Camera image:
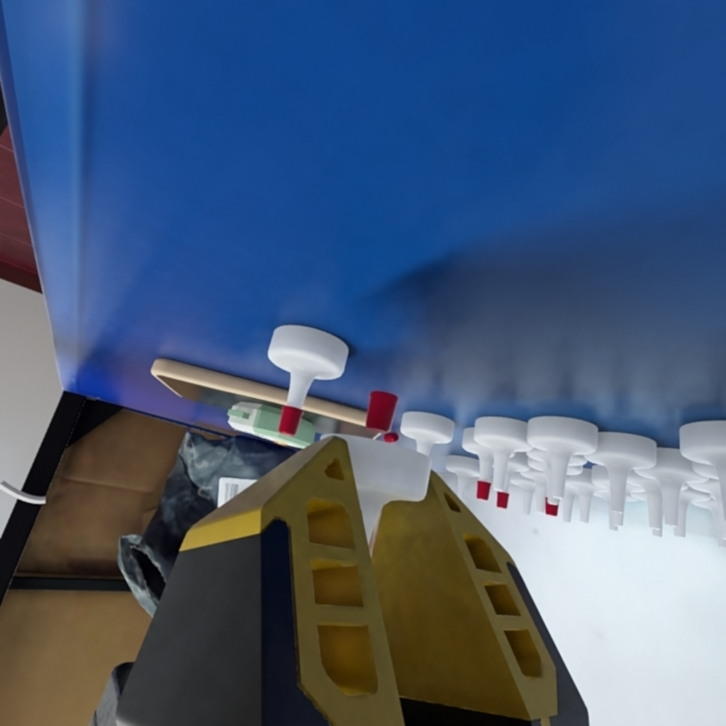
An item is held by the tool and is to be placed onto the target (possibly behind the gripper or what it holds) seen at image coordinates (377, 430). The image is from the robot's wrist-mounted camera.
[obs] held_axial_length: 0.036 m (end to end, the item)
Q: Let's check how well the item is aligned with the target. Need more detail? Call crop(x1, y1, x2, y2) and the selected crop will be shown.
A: crop(300, 390, 450, 540)
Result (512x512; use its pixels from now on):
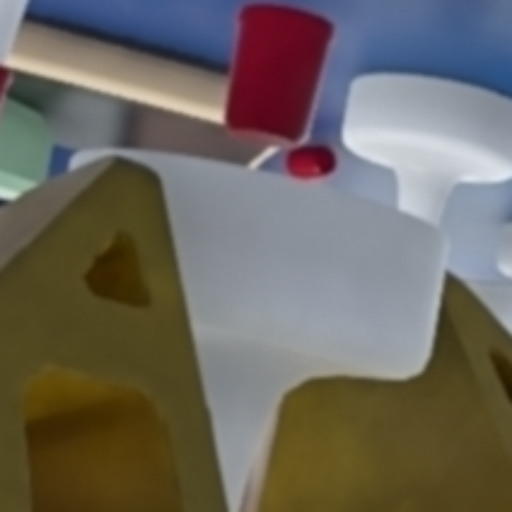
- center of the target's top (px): (263, 139)
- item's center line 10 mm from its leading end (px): (233, 320)
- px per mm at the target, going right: 12.1
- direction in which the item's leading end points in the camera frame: [0.22, -0.92, 0.32]
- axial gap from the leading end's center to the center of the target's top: 4.4 mm
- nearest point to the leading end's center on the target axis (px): (252, 192)
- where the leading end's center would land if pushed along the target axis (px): (269, 148)
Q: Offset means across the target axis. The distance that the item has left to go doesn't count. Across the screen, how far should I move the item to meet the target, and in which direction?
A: 0.6 mm to the left
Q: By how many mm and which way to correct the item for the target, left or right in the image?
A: 0.6 mm left
